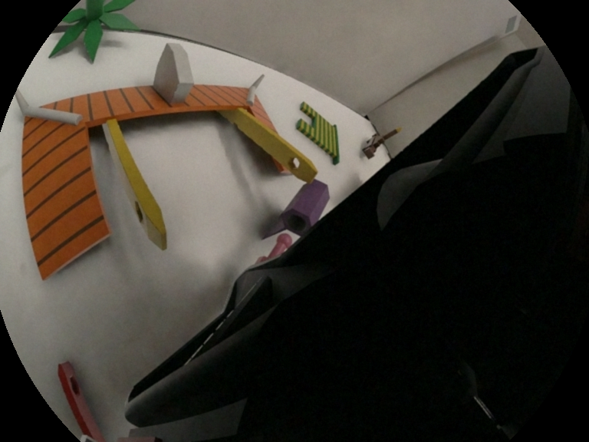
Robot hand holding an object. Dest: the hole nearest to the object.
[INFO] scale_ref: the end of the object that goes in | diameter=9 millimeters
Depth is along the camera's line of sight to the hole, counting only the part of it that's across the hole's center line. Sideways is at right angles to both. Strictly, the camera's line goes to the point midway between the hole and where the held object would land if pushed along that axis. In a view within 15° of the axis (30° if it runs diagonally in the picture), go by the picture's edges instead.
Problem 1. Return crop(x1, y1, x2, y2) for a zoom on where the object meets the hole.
crop(250, 180, 350, 280)
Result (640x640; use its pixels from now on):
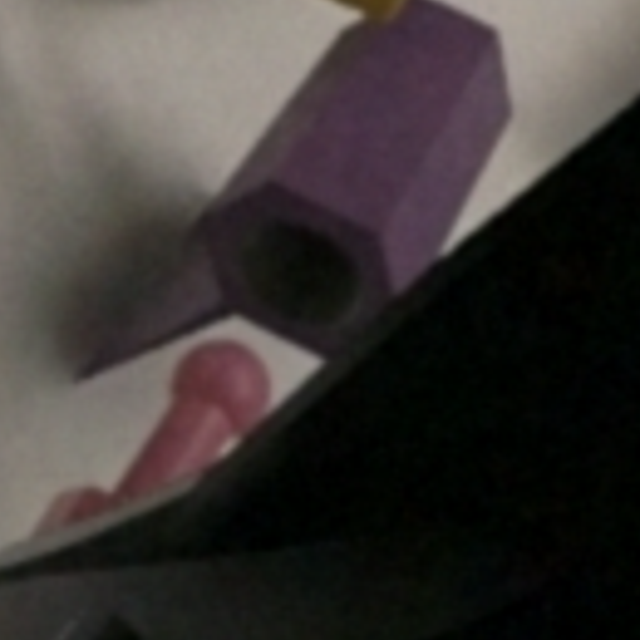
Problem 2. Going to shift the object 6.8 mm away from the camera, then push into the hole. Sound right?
Not yet. That move goes the wrong way. Swing the object's rear end 7.8 deg towards the camera, pivoting on its leading end. Move the object 6.8 mm towards the camera. Then slide it straight in.
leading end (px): (243, 352)
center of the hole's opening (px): (298, 275)
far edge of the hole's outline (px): (275, 311)
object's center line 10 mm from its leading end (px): (189, 437)
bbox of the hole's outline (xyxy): [240, 223, 358, 324]
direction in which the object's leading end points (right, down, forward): [0.44, -0.68, 0.59]
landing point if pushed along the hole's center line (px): (266, 316)
